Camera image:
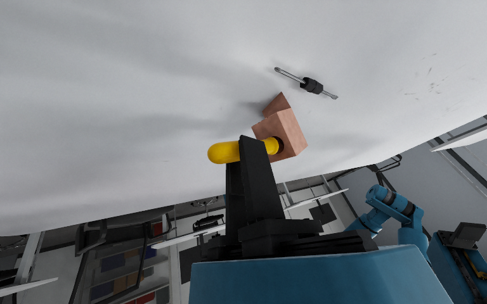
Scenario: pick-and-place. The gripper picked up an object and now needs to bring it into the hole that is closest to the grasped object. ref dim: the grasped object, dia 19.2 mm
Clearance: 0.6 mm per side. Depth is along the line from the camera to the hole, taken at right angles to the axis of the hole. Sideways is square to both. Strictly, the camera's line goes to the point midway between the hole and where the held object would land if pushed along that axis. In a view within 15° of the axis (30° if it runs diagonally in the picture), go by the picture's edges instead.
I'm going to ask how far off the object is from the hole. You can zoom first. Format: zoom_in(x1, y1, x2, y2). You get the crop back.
zoom_in(200, 100, 300, 200)
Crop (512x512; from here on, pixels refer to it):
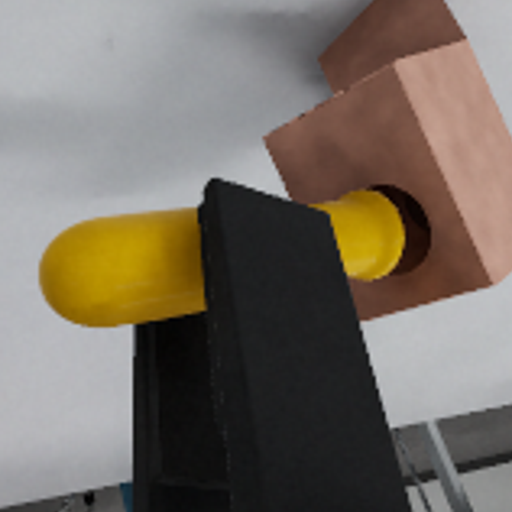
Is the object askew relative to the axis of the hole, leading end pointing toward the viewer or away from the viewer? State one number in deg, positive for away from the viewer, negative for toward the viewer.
-2
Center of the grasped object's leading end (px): [370, 234]
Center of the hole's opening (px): [387, 230]
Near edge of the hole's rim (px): [423, 208]
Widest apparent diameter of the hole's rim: 95 px
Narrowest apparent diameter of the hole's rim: 80 px
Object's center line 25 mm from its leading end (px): [287, 246]
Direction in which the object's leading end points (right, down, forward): [0.76, -0.12, 0.64]
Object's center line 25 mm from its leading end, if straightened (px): [304, 273]
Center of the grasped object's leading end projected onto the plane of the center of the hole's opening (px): [377, 229]
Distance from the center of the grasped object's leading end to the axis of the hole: 2.3 mm
